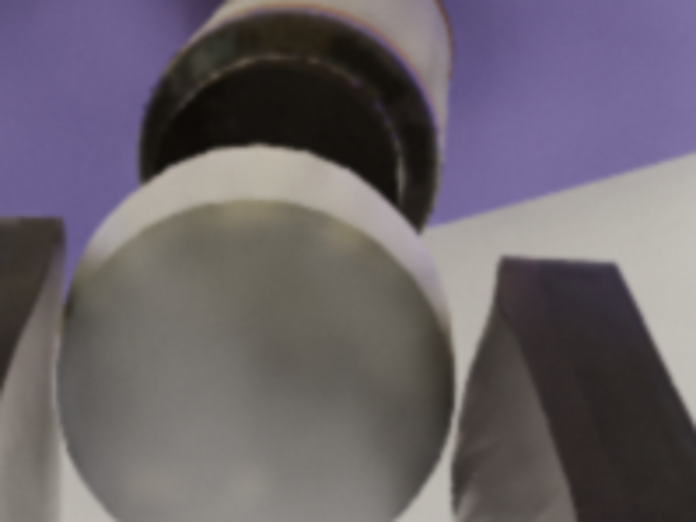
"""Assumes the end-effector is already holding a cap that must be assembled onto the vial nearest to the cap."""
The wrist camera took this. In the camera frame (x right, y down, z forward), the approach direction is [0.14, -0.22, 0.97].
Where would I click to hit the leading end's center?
(257, 314)
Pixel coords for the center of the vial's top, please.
(274, 189)
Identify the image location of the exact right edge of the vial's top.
(400, 193)
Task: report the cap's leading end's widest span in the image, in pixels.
350 px
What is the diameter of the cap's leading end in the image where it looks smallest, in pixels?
332 px
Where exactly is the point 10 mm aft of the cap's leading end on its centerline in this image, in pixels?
(253, 370)
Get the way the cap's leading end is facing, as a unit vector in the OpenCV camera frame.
[0.06, -0.23, 0.97]
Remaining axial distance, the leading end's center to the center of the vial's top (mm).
Can't tell exactly from nearly end-on: probably 22 to 37 mm. A look from the side would settle it.
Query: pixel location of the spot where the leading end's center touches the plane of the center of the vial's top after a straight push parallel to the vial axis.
(298, 203)
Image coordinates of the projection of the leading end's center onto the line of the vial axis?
(227, 298)
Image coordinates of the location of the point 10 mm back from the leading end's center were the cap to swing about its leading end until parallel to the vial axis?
(238, 368)
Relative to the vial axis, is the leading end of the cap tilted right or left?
left
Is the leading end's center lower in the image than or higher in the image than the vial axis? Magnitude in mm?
lower, 1 mm
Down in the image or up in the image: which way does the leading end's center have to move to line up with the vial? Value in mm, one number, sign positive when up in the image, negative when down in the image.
1
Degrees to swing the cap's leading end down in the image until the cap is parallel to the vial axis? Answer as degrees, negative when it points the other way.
1
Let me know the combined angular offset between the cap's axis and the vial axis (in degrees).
5 degrees
